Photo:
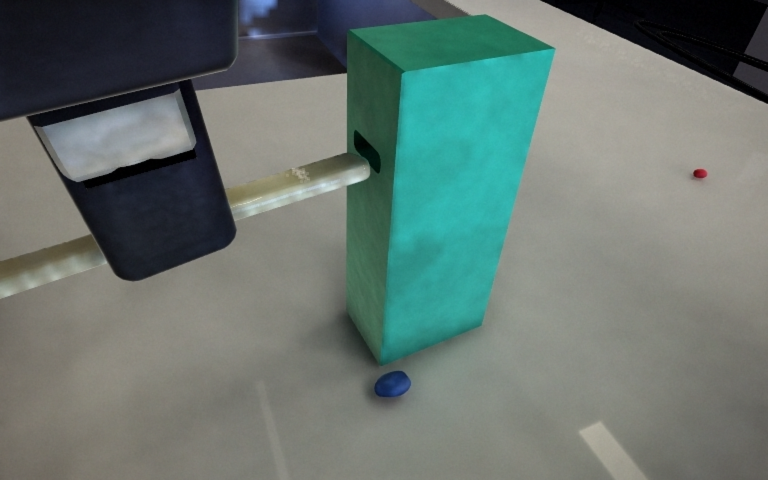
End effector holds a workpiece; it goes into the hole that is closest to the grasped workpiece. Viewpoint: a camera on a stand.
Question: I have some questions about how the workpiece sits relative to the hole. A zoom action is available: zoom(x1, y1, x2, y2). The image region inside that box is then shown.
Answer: zoom(210, 0, 480, 270)
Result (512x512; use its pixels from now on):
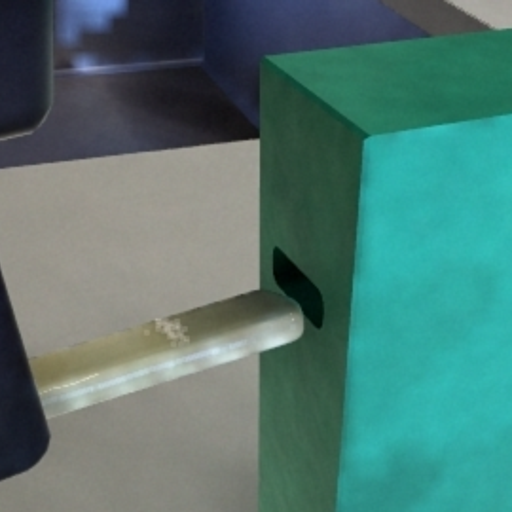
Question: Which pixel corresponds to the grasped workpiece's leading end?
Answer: (295, 307)
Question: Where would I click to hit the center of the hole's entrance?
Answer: (296, 287)
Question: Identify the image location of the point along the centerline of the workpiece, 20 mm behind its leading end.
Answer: (135, 356)
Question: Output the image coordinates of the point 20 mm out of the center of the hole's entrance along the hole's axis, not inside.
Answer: (136, 322)
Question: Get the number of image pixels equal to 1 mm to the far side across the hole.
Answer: 3.3
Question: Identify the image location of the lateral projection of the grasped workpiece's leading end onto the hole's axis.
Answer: (287, 289)
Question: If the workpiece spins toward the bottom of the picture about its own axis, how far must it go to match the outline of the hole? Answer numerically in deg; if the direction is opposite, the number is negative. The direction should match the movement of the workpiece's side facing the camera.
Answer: +12.1
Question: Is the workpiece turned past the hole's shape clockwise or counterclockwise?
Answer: counterclockwise
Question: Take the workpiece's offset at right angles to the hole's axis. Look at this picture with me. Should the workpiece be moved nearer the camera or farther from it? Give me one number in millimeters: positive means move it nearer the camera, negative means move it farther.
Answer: -1.4 mm
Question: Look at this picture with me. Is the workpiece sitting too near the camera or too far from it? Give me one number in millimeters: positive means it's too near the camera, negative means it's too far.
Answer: +1.4 mm
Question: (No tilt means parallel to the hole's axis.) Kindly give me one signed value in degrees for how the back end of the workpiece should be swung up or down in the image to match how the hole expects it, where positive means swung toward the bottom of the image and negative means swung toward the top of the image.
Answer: -4.0°
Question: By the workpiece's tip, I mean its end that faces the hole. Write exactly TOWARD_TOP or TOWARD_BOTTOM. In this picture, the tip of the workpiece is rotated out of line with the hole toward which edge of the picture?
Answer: TOWARD_TOP
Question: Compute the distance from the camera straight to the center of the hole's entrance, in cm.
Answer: 11.6 cm
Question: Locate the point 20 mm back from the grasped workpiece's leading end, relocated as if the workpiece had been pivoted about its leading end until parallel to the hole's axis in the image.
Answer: (133, 344)
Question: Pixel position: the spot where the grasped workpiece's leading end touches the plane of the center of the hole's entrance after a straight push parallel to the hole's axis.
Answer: (305, 305)
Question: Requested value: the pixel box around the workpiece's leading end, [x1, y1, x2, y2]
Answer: [277, 287, 315, 328]
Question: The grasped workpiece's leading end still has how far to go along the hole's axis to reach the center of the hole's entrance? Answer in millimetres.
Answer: 1.3 mm
